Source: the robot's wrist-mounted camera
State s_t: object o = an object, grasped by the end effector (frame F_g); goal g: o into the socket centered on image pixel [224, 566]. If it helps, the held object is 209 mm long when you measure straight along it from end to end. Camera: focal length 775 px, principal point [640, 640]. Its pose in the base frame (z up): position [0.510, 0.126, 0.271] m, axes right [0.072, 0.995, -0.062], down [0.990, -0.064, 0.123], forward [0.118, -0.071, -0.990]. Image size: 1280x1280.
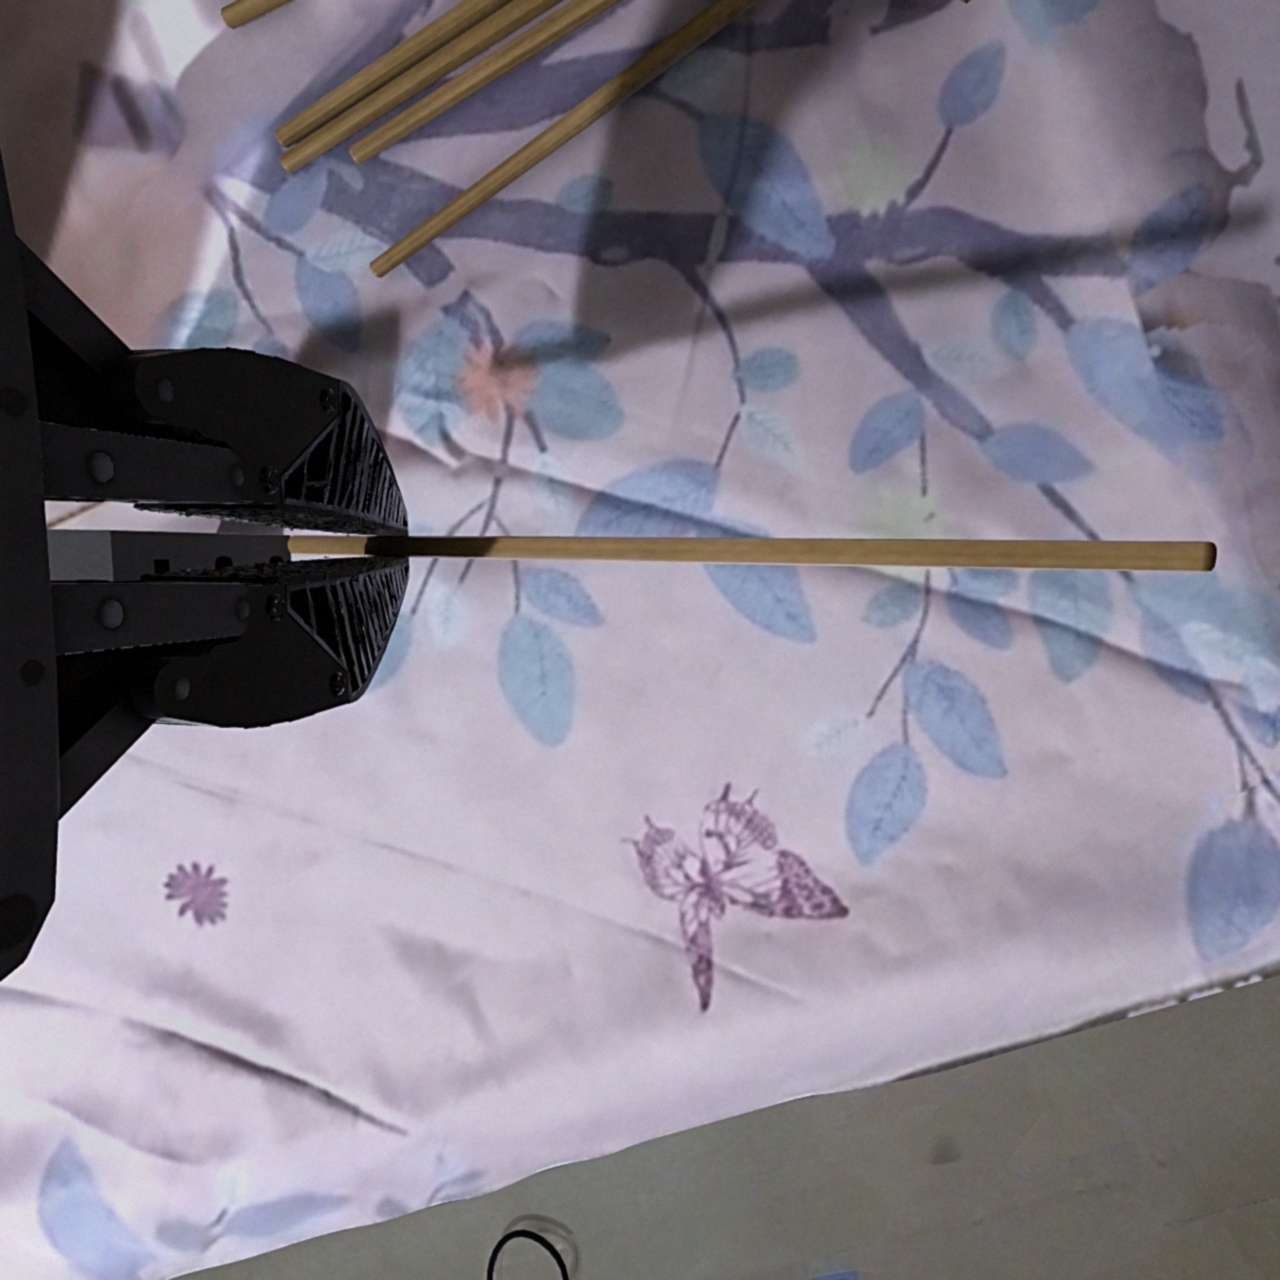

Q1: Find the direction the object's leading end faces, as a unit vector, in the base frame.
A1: [-0.08, -0.97, -0.22]
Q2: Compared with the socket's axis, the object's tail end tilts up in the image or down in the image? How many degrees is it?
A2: 0°
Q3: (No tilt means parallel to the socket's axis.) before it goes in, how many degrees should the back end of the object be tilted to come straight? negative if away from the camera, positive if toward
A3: +3°
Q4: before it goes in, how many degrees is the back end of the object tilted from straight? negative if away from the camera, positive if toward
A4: -3°
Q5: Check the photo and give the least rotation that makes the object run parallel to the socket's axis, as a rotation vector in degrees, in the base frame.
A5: [3, 0, 0]
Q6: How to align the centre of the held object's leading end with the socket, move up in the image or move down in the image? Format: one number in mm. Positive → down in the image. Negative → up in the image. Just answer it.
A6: 6.3
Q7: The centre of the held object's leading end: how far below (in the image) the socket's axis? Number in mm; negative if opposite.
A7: -6.3
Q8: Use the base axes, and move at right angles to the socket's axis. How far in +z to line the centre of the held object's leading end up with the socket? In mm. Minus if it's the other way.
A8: -6.1
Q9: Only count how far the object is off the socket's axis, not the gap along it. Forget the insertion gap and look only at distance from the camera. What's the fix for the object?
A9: Move it away from the camera.
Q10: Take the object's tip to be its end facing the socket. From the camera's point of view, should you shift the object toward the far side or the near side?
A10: The far side
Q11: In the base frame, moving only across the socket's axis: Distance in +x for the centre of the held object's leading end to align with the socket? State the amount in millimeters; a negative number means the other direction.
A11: 6.6
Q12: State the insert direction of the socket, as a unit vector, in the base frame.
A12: [-0.08, -0.96, -0.27]
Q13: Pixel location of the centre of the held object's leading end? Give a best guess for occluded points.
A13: [292, 545]
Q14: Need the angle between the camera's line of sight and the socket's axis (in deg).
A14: 43°
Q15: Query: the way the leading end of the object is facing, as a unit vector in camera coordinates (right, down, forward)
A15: [-0.96, -0.04, 0.27]
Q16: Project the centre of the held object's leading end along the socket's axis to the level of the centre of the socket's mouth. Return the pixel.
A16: [203, 543]
